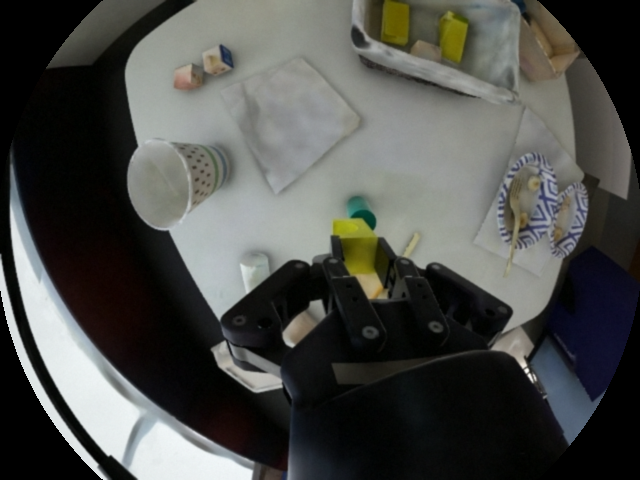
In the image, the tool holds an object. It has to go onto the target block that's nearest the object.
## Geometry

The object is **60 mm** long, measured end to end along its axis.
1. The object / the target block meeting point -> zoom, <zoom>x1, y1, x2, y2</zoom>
<zoom>300, 190, 410, 300</zoom>
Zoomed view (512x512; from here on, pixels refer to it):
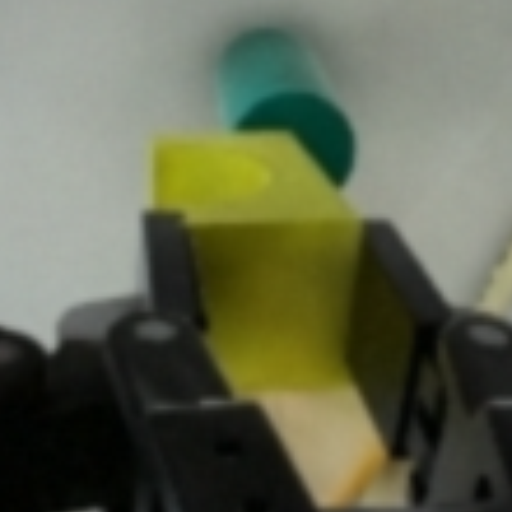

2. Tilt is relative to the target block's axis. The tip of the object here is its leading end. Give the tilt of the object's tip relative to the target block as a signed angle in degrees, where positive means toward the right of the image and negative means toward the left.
-5°

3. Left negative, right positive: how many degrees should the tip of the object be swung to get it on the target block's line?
5°

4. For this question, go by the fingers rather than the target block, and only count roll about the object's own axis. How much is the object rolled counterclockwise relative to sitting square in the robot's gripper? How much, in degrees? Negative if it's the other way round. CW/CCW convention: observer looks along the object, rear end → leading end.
4

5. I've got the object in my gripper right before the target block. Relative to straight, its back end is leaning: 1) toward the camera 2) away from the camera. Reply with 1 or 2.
1

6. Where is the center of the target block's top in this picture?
(292, 154)

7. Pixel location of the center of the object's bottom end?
(220, 200)

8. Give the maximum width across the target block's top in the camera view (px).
129

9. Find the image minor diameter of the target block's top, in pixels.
120

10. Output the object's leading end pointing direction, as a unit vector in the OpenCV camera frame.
[-0.01, -0.32, 0.95]

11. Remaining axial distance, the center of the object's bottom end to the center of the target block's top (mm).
Can't tell exactly at this size: roughly 0 to 23 mm. A closer look would help.

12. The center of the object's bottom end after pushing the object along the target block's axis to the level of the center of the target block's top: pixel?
(217, 181)

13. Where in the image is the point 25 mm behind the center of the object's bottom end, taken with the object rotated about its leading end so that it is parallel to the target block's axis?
(228, 251)
